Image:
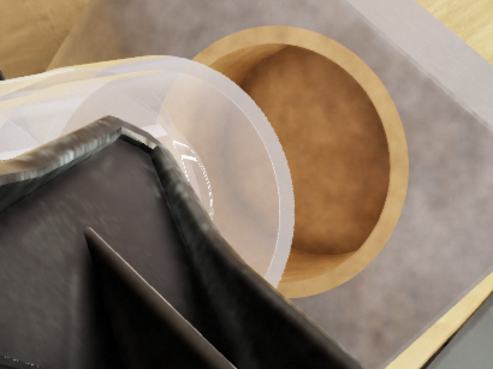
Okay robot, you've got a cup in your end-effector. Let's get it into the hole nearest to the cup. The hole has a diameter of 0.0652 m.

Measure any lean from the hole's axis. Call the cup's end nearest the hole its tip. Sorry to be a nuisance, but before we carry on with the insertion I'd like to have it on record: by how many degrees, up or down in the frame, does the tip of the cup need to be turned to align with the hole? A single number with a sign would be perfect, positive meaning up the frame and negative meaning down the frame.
+4°
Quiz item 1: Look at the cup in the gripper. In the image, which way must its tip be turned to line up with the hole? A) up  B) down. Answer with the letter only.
A
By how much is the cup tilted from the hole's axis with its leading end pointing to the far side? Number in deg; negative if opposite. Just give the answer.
1
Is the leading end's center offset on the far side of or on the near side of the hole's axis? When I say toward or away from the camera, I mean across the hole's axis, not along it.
Near side
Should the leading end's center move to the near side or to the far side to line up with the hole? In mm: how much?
2.7 mm to the far side
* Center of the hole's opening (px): (269, 166)
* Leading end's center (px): (153, 207)
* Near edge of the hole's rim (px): (384, 128)
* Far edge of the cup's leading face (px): (42, 244)
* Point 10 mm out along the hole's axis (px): (253, 171)
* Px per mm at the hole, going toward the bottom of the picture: 3.7
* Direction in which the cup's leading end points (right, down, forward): [0.58, -0.13, 0.80]
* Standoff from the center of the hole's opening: 66.4 mm
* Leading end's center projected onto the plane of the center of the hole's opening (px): (279, 166)
